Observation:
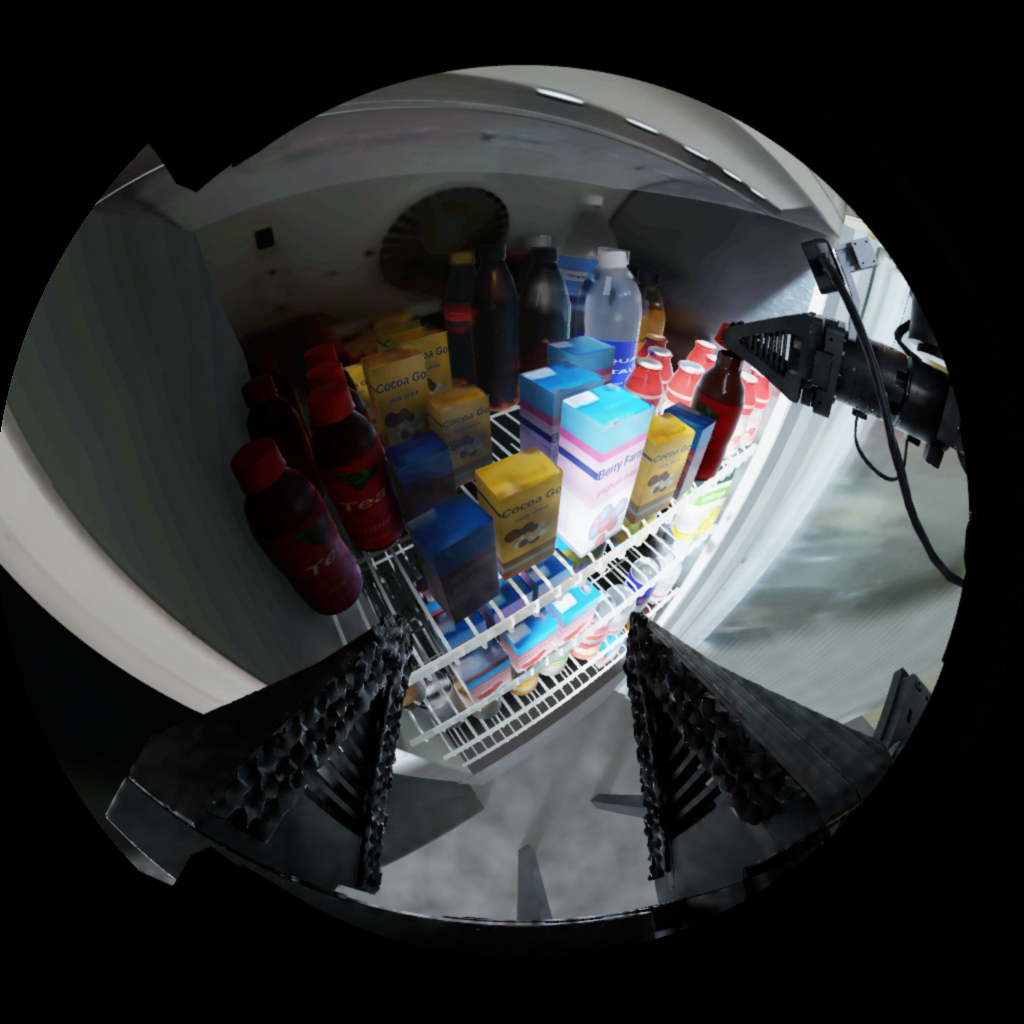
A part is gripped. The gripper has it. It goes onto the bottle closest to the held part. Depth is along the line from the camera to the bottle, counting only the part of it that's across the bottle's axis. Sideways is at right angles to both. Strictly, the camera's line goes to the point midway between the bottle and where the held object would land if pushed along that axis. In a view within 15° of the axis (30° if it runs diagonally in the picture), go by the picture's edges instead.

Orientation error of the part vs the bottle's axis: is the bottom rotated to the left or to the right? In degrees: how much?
left, 10°
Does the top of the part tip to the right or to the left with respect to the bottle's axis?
right
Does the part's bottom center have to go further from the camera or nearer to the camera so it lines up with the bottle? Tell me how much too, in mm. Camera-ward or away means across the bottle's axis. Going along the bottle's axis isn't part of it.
Hard to tell from this view: somewhere between 1.0 mm nearer and 15.0 mm further. I'd look again from closer, or from another side.
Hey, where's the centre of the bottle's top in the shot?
(731, 354)
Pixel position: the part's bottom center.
(729, 345)
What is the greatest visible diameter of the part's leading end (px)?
35 px
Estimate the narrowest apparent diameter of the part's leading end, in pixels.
9 px
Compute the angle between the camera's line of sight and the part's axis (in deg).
75°
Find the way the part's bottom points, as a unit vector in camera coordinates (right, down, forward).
[-0.11, 0.59, 0.80]
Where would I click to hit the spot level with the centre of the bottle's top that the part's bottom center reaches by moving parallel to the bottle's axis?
(727, 354)
